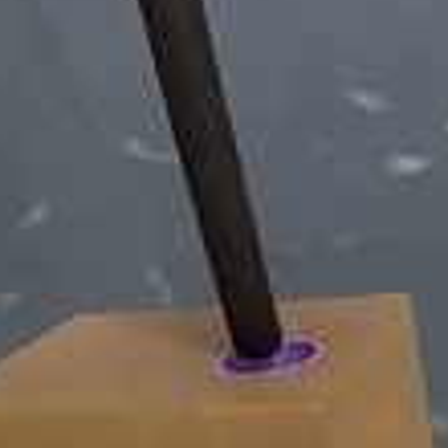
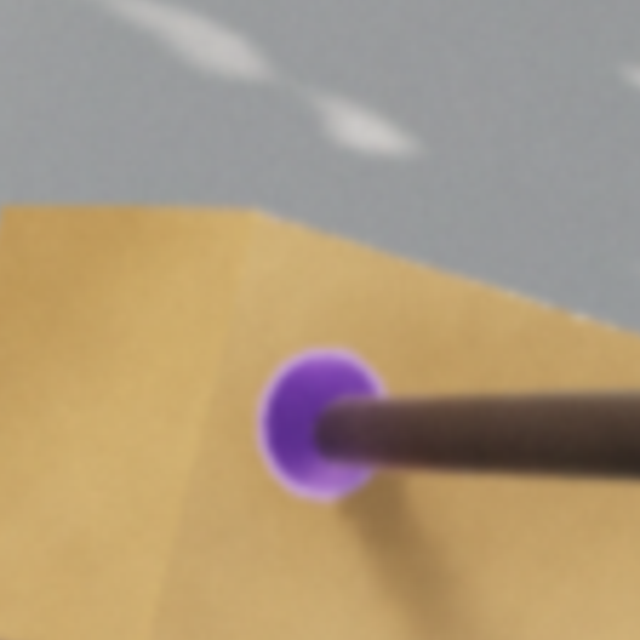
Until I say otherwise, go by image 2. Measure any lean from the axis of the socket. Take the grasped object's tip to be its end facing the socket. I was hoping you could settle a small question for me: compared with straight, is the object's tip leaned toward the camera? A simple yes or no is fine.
Yes
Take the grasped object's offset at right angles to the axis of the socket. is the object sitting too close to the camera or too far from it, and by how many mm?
too far from the camera, 0.6 mm
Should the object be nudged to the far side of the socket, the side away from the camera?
No
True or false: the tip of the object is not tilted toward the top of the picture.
True
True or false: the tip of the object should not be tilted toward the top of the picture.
False
